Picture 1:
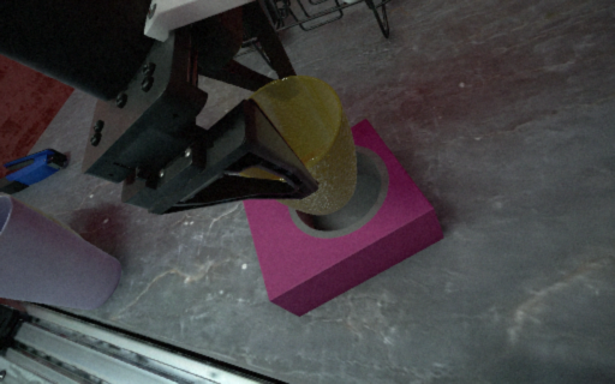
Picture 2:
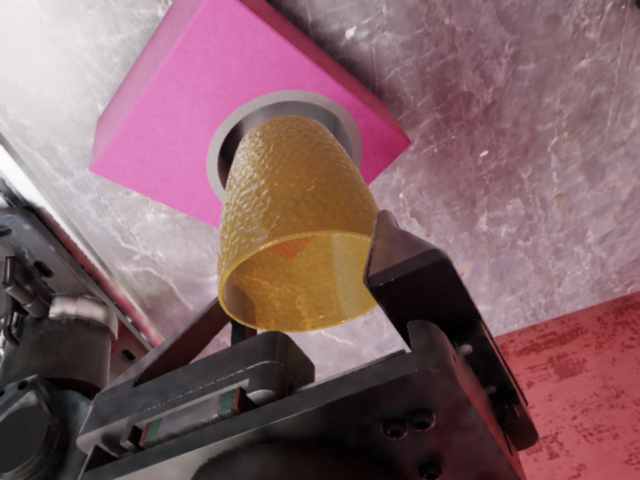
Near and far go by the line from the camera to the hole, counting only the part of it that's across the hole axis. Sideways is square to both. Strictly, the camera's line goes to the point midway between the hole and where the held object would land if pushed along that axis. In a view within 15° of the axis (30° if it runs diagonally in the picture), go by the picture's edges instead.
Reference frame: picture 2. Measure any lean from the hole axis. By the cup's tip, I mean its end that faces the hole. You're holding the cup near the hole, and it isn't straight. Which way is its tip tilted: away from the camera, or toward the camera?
toward
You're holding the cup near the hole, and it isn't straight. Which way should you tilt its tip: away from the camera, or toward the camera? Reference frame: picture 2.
away
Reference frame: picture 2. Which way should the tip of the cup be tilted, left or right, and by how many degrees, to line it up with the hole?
Left, 6 degrees
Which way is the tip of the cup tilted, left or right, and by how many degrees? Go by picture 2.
Right, 6 degrees
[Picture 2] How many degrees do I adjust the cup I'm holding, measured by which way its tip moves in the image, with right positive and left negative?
-6°
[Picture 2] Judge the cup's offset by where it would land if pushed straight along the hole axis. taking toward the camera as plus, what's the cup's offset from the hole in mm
+8 mm
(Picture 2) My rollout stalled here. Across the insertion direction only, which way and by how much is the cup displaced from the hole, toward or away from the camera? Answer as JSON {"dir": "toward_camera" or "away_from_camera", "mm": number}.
{"dir": "toward_camera", "mm": 8}
